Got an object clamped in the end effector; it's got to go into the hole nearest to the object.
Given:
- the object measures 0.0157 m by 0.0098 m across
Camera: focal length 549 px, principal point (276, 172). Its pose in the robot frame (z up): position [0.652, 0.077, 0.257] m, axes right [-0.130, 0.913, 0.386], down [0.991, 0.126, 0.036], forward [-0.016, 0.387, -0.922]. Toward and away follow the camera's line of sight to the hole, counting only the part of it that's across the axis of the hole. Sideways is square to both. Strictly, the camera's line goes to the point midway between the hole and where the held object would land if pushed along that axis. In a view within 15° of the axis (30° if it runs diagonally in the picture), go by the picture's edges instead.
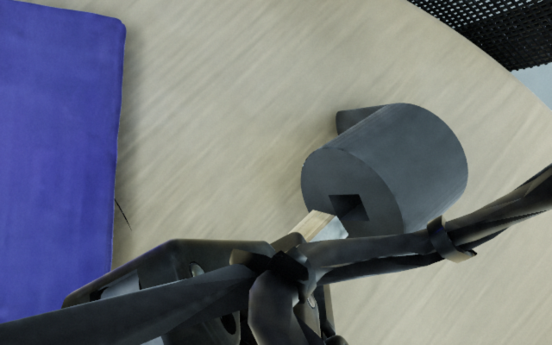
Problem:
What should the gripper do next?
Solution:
Tilt the object's rear end 7° toward the top of the picture and 13° nearer to the camera, pivoting on its leading end. Turn it 3° anticlockwise, as seen from its rear end. Shift the object 3.4 mm nearer to the camera. Then slide it straight in.
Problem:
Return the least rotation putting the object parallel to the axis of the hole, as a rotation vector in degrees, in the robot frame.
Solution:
[-6, -8, -11]
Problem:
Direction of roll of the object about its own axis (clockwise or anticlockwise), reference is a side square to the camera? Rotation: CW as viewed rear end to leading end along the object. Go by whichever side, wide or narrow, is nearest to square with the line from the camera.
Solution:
clockwise
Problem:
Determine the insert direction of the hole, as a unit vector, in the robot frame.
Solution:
[-0.54, 0.80, -0.26]
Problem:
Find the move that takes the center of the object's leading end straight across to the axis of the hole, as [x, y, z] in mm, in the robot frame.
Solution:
[-1.6, -0.1, 3.0]
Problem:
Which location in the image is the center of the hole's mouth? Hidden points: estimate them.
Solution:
(348, 207)
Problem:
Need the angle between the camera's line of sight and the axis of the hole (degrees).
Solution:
52
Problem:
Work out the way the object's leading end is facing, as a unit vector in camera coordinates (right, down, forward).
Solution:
[0.70, -0.62, 0.36]
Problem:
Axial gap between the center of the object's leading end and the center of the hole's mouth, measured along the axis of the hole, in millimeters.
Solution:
8.3 mm
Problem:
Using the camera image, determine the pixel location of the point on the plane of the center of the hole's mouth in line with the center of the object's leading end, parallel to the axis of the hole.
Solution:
(344, 211)
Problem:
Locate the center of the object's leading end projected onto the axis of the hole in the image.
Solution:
(334, 218)
